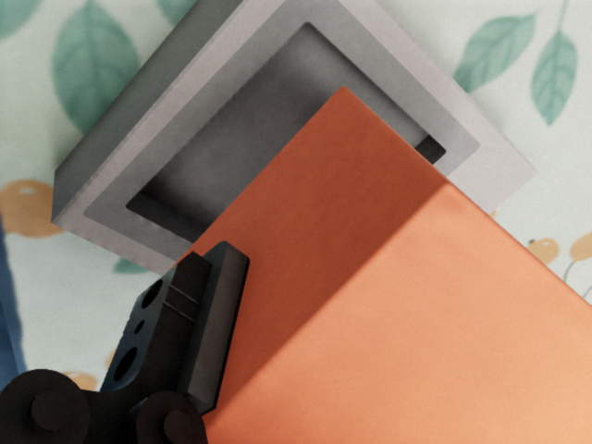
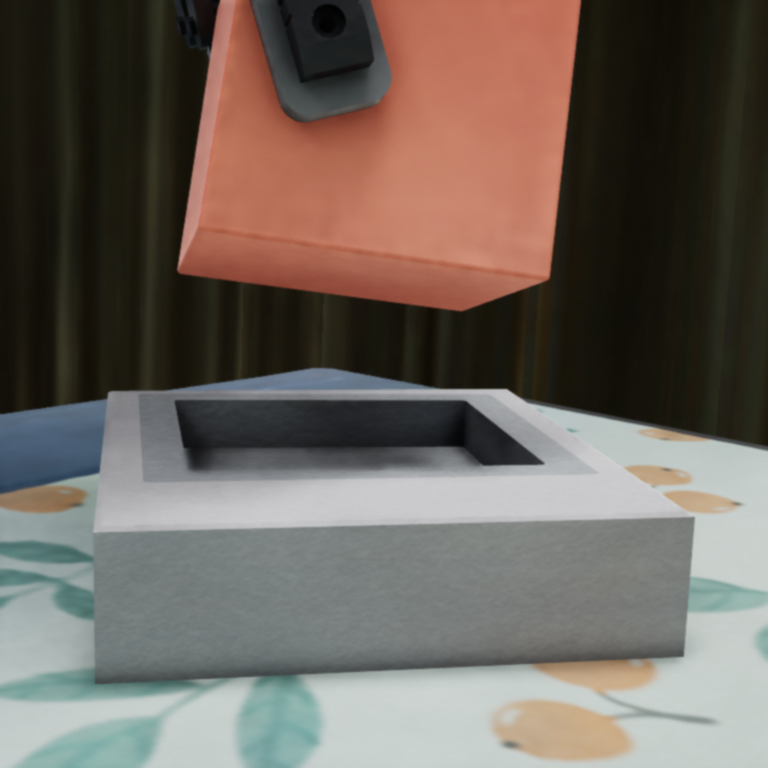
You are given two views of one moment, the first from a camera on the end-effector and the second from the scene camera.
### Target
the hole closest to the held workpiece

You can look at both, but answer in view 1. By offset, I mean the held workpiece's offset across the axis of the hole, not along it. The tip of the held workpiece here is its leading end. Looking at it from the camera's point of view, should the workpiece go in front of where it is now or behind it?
front
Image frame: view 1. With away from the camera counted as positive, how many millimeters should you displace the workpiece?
-3.6 mm
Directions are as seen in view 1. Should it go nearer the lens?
Yes
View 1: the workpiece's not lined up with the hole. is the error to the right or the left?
to the right
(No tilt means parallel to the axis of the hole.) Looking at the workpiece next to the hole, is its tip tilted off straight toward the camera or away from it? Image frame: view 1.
Its tip is tilted off away from the camera.
